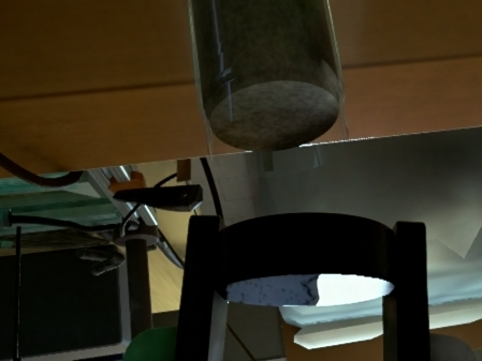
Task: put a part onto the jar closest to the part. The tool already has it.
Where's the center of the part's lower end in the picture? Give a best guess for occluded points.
(304, 241)

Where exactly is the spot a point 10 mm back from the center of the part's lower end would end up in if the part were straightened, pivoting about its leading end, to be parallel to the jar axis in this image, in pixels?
(310, 280)

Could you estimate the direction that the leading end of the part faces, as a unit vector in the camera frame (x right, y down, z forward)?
[-0.03, -0.96, 0.26]

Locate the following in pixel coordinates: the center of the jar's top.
(275, 120)

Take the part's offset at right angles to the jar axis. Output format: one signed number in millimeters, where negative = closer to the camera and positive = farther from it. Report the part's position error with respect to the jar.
-7

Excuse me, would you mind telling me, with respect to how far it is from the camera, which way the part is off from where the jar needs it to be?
Too near the camera

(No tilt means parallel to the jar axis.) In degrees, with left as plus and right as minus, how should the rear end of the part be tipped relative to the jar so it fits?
-6.9°

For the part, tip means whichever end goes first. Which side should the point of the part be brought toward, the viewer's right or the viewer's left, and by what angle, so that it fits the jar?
The viewer's left, 6.9°

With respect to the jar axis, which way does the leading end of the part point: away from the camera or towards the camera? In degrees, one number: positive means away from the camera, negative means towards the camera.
-0.5

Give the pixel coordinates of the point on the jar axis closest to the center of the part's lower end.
(294, 250)

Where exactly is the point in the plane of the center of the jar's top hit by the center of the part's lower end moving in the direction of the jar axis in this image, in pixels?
(283, 106)

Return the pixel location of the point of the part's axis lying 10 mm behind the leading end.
(305, 280)

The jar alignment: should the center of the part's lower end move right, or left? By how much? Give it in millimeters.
Left, 3 mm

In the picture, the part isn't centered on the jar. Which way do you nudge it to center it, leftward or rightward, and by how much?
Leftward, 3 mm

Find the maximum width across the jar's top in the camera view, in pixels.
131 px

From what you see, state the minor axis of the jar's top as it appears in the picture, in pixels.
70 px

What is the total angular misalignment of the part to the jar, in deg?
6.9°
